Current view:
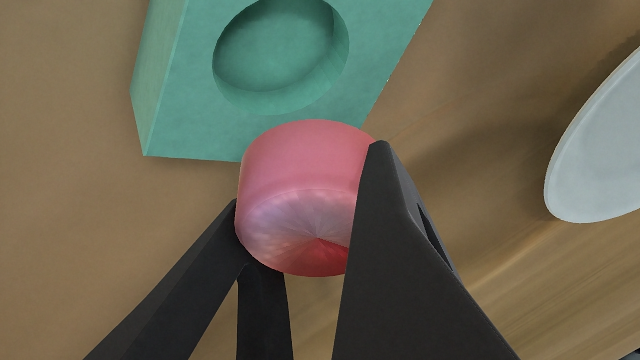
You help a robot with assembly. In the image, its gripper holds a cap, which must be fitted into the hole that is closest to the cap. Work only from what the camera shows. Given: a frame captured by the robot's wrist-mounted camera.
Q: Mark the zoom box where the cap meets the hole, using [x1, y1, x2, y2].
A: [80, 0, 440, 360]
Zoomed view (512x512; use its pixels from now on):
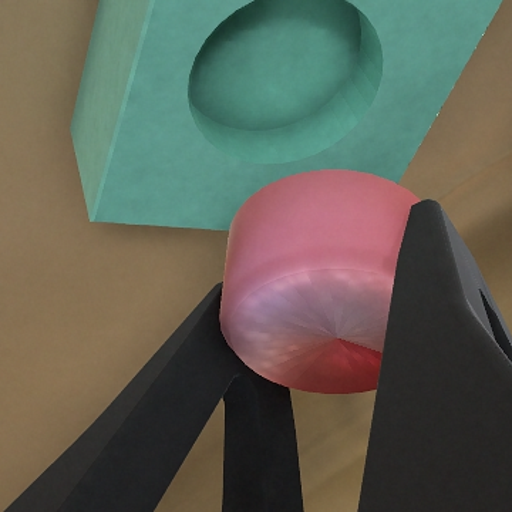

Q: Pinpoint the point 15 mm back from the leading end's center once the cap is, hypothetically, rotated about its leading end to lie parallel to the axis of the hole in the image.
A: x=371, y=321

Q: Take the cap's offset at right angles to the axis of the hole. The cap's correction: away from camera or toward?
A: Toward the camera.

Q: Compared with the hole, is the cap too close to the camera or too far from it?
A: Too far

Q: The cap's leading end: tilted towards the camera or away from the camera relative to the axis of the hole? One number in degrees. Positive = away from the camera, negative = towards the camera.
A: 7.4

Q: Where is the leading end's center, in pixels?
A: x=334, y=248

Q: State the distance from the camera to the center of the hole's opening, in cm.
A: 12.8 cm

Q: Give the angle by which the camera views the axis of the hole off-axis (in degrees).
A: 38.2°

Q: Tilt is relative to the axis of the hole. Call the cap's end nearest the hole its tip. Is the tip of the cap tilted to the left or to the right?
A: The tip is tilted to the right.

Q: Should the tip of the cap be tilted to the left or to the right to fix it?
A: The tip should be tilted to the left.

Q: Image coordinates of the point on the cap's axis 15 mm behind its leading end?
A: x=335, y=326

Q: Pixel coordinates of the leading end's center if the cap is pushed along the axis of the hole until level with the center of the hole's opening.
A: x=279, y=137

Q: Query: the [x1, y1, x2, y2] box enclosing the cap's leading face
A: [228, 169, 439, 312]

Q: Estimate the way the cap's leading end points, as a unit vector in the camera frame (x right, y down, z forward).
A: [-0.02, -0.74, 0.67]

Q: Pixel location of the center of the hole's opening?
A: x=289, y=84

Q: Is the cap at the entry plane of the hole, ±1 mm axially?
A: No

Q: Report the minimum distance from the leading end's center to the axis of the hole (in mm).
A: 10.8 mm
